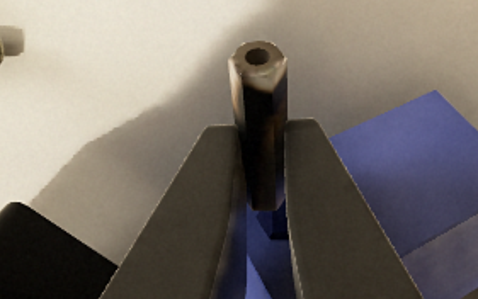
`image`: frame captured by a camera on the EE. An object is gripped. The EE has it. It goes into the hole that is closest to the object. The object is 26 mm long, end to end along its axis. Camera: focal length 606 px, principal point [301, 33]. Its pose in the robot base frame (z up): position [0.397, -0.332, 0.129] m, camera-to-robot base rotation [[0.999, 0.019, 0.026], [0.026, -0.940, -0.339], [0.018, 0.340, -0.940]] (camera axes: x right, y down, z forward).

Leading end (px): [265, 194]
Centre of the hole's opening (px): [286, 216]
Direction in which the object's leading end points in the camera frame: [-0.01, 0.75, 0.66]
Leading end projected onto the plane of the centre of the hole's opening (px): [265, 205]
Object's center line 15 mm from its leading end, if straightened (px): [262, 123]
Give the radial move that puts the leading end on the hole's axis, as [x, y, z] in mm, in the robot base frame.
[2.9, -0.5, 1.5]
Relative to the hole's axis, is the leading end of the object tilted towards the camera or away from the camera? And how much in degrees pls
0°
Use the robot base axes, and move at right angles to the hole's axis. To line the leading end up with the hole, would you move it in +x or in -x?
+x
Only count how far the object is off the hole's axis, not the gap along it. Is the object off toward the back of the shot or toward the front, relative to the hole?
Toward the back
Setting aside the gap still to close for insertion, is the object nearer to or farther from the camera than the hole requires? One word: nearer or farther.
farther
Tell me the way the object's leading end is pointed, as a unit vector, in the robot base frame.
[0.02, -0.93, -0.37]
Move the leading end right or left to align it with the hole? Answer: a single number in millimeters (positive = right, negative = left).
3
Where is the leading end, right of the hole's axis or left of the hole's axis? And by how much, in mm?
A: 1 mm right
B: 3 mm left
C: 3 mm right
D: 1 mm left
B
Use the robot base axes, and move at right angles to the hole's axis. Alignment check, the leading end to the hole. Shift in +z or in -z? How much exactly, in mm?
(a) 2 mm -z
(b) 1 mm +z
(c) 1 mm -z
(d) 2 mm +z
d
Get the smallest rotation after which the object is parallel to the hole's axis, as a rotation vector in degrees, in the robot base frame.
[0, 0, 0]
